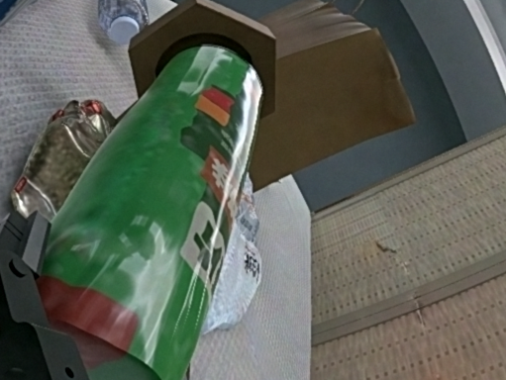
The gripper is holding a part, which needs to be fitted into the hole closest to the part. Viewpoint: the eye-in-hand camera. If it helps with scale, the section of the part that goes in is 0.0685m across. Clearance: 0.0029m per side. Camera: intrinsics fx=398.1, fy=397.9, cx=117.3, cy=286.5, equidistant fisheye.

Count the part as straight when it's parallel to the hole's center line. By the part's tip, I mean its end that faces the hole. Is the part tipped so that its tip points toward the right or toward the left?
Its tip points toward the right.

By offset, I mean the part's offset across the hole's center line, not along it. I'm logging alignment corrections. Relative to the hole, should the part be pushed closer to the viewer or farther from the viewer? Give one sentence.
It should be pushed farther from the viewer.

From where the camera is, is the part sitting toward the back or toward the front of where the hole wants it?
front

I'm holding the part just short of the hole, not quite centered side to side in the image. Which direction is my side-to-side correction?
Leftward.

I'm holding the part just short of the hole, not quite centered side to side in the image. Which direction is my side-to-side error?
Rightward.

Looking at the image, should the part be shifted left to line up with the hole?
Yes
